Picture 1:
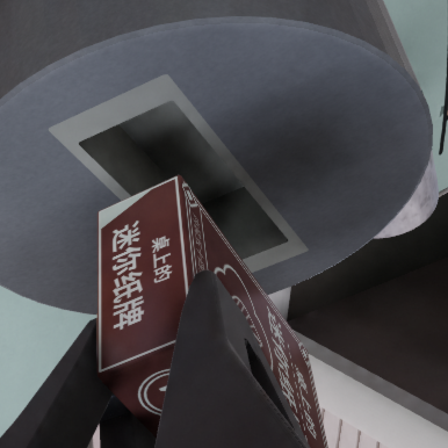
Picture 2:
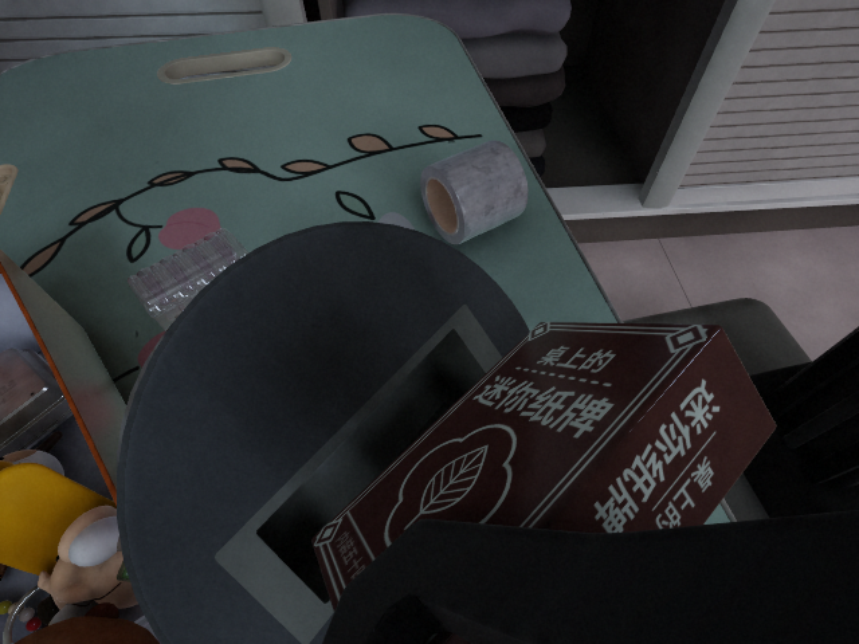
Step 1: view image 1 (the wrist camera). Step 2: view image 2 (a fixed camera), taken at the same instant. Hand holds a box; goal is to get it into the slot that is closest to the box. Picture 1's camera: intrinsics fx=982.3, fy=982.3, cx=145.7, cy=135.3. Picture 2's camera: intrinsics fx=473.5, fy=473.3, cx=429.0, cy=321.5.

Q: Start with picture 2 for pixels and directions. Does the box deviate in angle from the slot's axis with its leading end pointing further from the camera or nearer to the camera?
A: Further
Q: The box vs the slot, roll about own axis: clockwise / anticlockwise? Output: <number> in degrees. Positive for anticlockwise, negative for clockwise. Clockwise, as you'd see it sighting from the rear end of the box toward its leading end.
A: +1
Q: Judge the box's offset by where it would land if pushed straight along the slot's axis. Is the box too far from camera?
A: Yes
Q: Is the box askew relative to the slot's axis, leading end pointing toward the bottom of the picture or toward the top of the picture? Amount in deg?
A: 11° up
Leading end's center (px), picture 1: [209, 285]
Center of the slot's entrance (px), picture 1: [193, 196]
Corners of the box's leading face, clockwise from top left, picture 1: [95, 210], [180, 172], [308, 349], [233, 378]
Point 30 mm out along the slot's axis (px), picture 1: [217, 314]
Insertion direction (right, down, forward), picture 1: [-0.14, -0.77, 0.63]
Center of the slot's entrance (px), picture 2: [397, 449]
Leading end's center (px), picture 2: [463, 454]
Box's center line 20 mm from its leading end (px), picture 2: [517, 487]
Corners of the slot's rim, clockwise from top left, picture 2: [453, 327], [498, 390], [325, 605], [254, 532]
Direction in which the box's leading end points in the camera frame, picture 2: [-0.37, -0.01, 0.93]
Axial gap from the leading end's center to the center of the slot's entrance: 21.0 mm
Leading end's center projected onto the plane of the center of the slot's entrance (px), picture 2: [409, 445]
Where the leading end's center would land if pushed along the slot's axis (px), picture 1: [192, 204]
